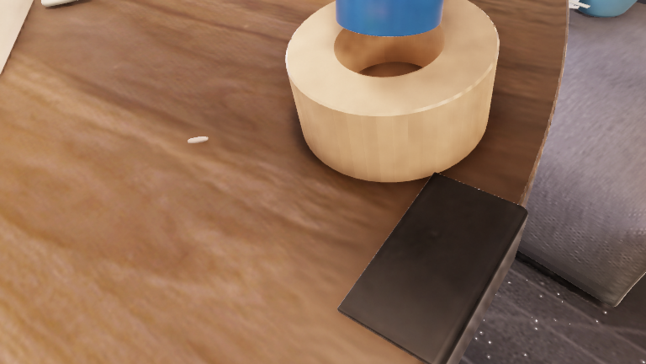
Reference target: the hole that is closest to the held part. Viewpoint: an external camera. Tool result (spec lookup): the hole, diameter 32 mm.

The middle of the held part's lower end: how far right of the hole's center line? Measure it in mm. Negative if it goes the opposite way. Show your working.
Leading end at [387, 18], hole at [388, 41]
Gap along the axis ≈ 6.4 mm
Pushed straight in, it lands at [388, 37]
Its miss has a component of 0.6 px right
Scale that way ≈ 3.47 px/mm
Offset = 0.6 / 3.47 = 0.2 mm
Answer: 0.2

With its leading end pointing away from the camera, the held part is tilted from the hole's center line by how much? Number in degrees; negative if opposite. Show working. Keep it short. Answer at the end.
If it were straight, the held part would be seen about 57° from end-on
It's seen about 72° from end-on
Its tail end leans 72 - 57 = 15° away from the camera, so its leading end points towards the camera
Answer: -15

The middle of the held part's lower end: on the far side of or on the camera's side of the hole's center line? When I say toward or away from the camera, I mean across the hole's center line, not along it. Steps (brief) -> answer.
Leading end at [387, 18], hole at [388, 41]
Gap along the axis ≈ 6.4 mm
Pushed straight in, it lands at [388, 37]
Its miss has a component of 3.5 px away from the camera
Scale that way ≈ 2.04 px/mm
Offset = 3.5 / 2.04 = 1.7 mm
Answer: Far side

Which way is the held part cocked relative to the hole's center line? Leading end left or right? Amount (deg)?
Left, 6 degrees
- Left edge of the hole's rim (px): [333, 46]
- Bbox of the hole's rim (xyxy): [333, 10, 445, 77]
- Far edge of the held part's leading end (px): [385, 2]
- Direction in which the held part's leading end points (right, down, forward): [0.02, 0.80, 0.60]
